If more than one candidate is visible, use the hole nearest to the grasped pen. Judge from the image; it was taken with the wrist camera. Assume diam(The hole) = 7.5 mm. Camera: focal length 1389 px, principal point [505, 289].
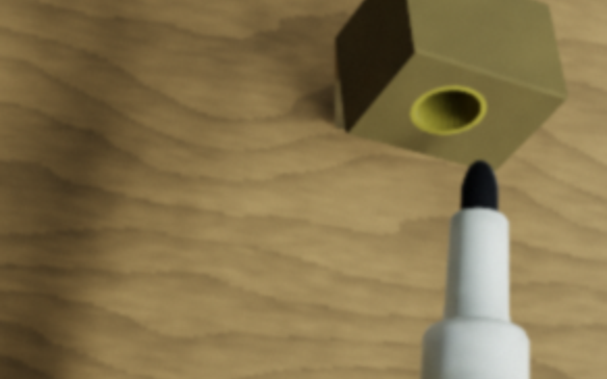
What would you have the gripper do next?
Swing the grasped pen's rear end 10° right and 10° toward the camera, pivoting on its leading end. Move the grasped pen 2.7 mm left and 0.7 mm toward the camera. Then push it straight in.
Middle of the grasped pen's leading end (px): [480, 161]
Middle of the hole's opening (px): [448, 110]
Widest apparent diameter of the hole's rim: 65 px
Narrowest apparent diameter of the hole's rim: 40 px
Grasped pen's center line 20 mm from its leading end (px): [475, 330]
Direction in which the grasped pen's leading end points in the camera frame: [0.02, -0.94, 0.34]
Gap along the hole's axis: 7.2 mm
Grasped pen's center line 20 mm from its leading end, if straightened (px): [506, 314]
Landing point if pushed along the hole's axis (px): [472, 110]
